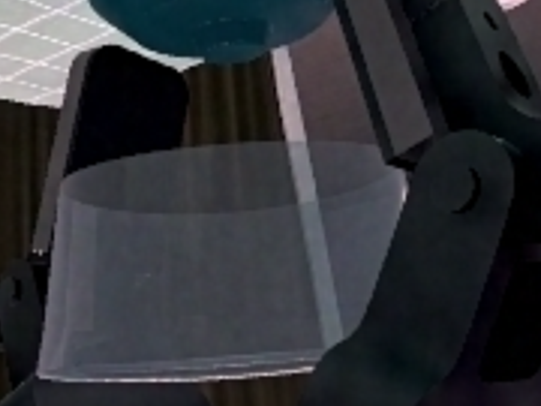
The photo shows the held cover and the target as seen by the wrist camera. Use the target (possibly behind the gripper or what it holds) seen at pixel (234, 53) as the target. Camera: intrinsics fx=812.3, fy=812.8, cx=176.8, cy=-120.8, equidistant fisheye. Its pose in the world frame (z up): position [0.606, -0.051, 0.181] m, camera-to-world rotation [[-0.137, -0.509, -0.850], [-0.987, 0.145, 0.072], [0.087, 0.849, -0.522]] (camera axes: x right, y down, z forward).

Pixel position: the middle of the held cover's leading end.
x=231, y=184

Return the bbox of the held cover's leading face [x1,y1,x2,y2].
[59, 139, 402, 214]

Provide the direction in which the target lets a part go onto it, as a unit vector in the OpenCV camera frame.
[-0.09, -0.85, 0.52]

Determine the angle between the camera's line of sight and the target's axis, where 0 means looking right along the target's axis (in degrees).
71°

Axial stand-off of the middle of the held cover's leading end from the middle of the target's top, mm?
19.6 mm

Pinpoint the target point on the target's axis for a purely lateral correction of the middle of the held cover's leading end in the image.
x=250, y=182

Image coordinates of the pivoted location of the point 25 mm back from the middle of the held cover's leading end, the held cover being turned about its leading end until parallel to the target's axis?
x=250, y=359

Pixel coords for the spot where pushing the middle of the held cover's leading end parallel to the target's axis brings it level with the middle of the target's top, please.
x=216, y=55

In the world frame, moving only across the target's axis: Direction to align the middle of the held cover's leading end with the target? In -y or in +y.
-y

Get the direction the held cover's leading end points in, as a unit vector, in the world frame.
[-0.03, -0.03, -1.00]

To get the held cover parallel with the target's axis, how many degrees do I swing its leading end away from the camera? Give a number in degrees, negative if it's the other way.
-2

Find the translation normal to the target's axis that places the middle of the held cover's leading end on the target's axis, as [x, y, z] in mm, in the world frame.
[-0.4, -2.7, 0.0]

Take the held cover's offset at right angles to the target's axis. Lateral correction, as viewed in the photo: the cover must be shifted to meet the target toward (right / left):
Right

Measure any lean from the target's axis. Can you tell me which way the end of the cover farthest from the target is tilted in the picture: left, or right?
Left

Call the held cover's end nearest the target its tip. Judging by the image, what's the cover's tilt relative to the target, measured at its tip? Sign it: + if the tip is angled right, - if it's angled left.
2°

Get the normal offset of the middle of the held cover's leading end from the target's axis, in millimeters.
2.7 mm

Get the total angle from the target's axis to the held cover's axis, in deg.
3°
